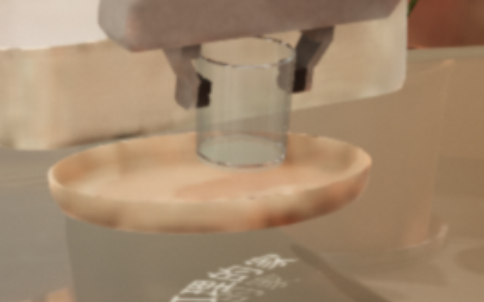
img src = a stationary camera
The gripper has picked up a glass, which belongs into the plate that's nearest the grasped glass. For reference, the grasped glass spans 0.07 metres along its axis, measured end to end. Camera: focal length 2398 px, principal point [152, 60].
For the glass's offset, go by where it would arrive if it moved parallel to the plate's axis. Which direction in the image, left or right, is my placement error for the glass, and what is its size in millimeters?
Right, 21 mm
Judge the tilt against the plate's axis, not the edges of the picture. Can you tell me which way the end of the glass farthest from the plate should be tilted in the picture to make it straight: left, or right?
Left
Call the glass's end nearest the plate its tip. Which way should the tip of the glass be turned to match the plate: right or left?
Right
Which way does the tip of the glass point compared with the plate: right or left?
Left
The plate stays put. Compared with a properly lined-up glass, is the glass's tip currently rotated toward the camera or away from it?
The tip is rotated 8.3° away from the camera.
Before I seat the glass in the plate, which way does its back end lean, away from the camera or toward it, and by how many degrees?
Toward the camera, by 8.3 degrees.
